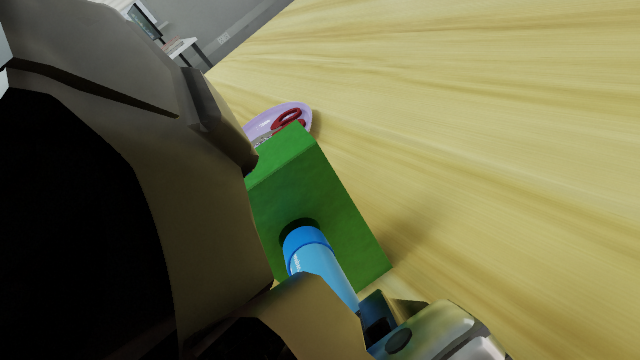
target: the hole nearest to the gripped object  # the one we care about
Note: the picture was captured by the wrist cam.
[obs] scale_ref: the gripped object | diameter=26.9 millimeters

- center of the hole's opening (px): [299, 235]
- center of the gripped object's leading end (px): [304, 245]
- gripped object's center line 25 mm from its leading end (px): [313, 268]
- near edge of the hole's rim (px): [292, 220]
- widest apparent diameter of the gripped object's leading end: 44 px
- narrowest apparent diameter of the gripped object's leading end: 38 px
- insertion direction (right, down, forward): [-0.37, -0.50, 0.78]
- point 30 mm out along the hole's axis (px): [316, 270]
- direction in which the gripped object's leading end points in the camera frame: [-0.24, -0.25, 0.94]
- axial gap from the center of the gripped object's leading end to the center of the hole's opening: 12 mm
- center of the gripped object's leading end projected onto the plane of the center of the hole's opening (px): [298, 232]
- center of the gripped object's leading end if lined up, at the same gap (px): [306, 248]
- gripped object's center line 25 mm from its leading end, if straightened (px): [319, 277]
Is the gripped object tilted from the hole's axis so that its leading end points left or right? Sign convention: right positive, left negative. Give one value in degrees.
2
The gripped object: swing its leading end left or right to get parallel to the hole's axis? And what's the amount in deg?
left, 2°
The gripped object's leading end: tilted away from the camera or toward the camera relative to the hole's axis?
away
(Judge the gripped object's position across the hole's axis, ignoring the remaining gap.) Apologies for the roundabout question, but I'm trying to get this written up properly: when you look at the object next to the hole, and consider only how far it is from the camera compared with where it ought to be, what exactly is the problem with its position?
It's too close to the camera
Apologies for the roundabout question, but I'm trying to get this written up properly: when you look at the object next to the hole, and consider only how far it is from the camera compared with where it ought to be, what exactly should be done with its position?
Move it farther from the camera
